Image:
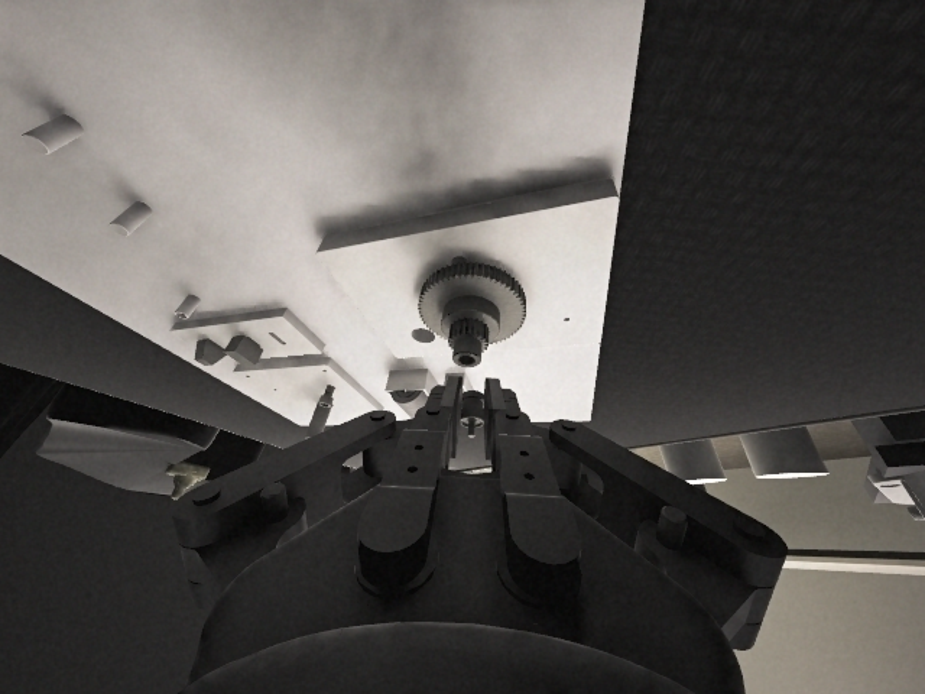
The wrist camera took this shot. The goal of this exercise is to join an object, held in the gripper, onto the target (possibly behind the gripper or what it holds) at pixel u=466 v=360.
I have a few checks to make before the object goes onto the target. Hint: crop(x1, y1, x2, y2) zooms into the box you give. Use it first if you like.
crop(410, 330, 560, 480)
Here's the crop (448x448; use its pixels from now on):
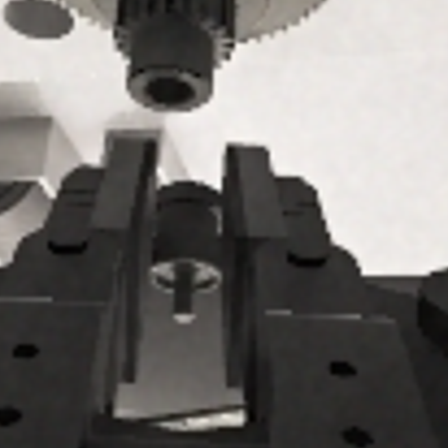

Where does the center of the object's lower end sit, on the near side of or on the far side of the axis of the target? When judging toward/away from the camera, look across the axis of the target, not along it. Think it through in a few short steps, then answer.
Leading end at [188, 200], target at [168, 92]
Gap along the axis ≈ 16.1 mm
Pushed straight on, it lands at [194, 121]
Its miss has a component of 26.7 px to the far side
Scale that way ≈ 2.9 px/mm
Offset = 26.7 / 2.9 = 9.2 mm
So: Far side

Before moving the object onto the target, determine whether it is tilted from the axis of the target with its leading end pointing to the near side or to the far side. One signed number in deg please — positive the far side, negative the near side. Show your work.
Leading end at [188, 200]
20 mm back along its center line: [183, 308]
If it were straight, that would be at [179, 312]
The difference has a component of 3.6 px to the near side
At about 2.14 px/mm, that's 3.6 / 2.14 = 1.7 mm
Its back end leans asin(1.7 / 20) = 5° that way, so its leading end points to the far side
So: +5

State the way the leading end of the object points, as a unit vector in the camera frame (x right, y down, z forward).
[0.07, -0.77, 0.63]
